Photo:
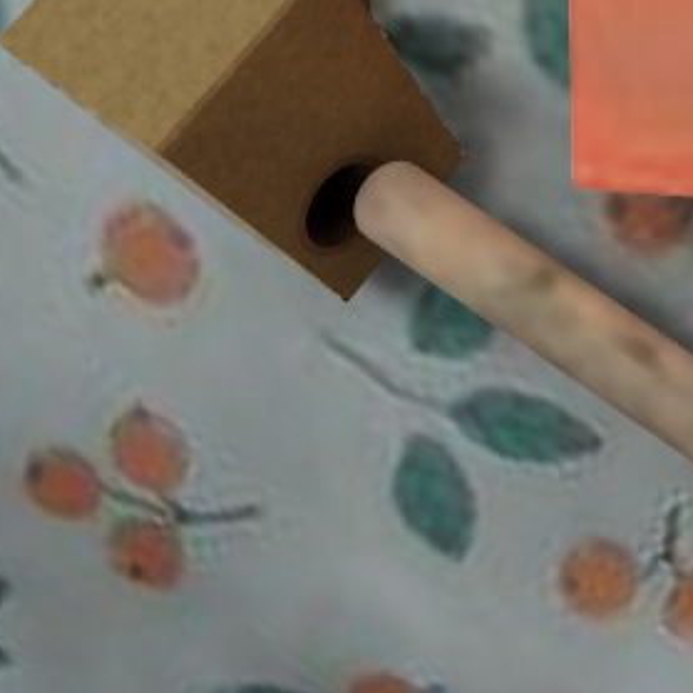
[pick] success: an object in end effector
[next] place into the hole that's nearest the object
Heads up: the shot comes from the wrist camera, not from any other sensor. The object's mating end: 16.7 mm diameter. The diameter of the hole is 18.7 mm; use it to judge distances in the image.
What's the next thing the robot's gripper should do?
Move the object 6 mm down in the image. Then push it straight in.
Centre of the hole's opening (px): [344, 205]
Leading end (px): [373, 189]
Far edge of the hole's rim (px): [368, 221]
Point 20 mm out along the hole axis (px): [425, 260]
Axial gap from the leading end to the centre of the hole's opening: 3 mm
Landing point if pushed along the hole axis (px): [360, 179]
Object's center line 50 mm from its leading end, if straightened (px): [581, 329]
